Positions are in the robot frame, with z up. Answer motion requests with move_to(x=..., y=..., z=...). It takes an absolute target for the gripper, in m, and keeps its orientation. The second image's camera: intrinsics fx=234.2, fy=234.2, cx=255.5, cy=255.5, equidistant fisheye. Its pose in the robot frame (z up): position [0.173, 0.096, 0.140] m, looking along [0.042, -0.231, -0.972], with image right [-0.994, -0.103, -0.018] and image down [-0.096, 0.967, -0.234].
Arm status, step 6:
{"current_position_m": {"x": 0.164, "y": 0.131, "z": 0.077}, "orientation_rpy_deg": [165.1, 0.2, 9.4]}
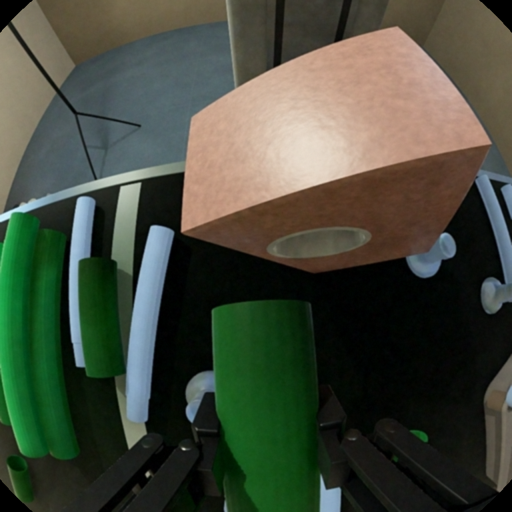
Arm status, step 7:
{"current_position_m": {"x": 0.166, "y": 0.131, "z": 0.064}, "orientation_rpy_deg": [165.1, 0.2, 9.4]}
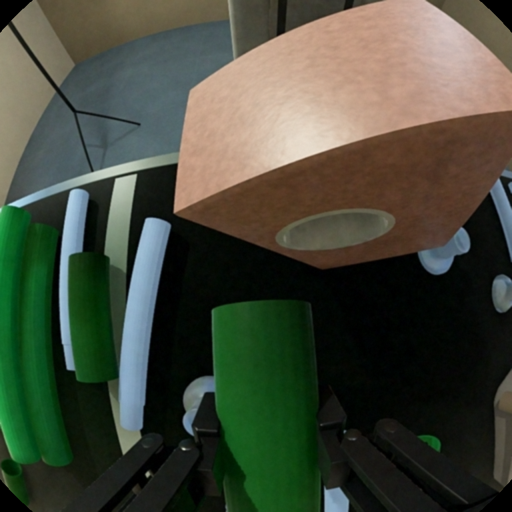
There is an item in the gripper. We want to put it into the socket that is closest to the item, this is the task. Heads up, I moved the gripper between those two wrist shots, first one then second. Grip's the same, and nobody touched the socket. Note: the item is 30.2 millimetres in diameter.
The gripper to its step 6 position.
move_to(x=0.164, y=0.131, z=0.077)
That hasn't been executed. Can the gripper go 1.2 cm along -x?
move_to(x=0.154, y=0.131, z=0.064)
